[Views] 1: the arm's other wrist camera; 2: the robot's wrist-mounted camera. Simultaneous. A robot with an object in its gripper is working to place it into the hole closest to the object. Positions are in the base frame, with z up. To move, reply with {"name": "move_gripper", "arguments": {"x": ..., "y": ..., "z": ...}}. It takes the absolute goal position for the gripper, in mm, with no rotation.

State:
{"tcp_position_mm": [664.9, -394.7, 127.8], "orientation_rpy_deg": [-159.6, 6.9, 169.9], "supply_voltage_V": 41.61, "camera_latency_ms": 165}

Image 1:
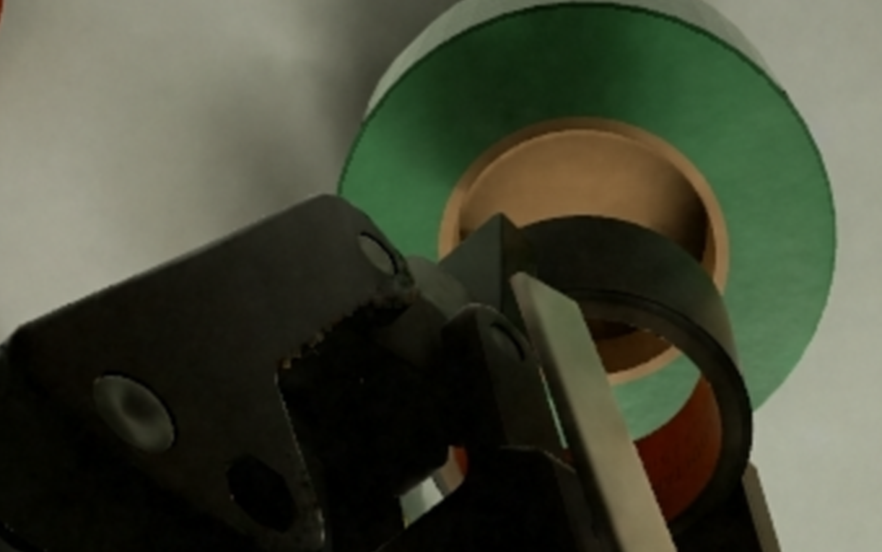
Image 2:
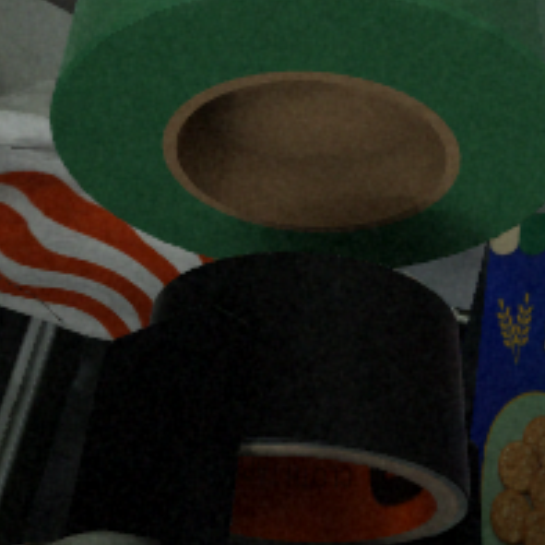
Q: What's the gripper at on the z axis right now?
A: 127.8 mm

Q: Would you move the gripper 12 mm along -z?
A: {"name": "move_gripper", "arguments": {"x": 664.9, "y": -394.7, "z": 115.8}}
